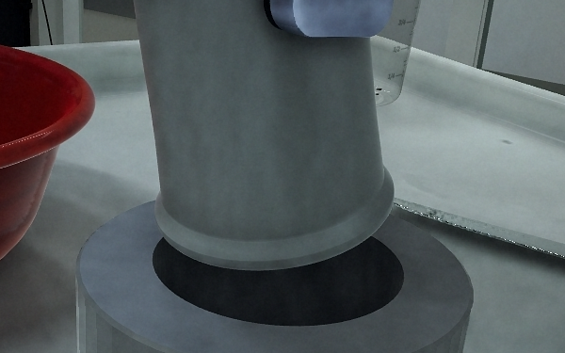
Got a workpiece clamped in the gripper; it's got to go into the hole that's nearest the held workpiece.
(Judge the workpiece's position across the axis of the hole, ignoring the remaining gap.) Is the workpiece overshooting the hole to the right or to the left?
left

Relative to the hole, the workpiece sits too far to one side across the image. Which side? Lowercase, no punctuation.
left

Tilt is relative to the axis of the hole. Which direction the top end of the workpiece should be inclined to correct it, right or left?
It should be inclined to the right.

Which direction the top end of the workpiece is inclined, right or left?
It is inclined to the left.

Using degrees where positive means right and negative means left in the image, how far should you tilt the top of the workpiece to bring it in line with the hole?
10°

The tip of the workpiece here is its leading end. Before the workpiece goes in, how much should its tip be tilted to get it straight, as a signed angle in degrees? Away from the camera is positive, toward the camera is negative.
-9°

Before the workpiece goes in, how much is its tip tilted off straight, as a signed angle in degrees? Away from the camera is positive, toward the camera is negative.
+9°

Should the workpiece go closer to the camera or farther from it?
Closer

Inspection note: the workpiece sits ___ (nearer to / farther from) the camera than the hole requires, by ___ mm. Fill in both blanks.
Farther from, 3 mm
